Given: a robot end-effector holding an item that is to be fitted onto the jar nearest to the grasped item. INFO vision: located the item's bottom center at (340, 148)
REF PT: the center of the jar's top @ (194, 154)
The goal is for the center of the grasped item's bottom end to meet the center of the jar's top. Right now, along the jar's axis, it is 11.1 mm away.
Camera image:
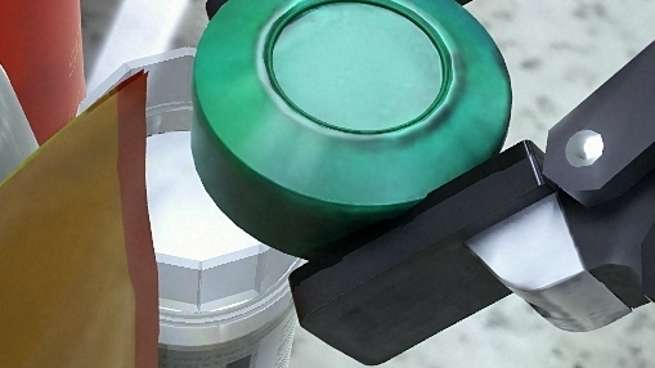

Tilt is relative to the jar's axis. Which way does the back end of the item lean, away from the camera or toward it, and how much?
Away from the camera, 8 degrees.

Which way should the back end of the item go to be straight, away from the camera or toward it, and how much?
Toward the camera, 8 degrees.

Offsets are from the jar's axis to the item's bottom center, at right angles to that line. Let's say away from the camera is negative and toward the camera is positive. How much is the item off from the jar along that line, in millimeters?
+2.3 mm

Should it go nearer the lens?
No

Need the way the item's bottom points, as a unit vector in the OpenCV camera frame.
[-0.15, 0.56, 0.81]

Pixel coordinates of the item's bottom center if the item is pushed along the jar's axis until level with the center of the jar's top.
(333, 185)

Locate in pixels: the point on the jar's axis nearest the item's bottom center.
(196, 115)

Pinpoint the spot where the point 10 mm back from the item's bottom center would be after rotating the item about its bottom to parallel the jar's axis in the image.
(347, 111)
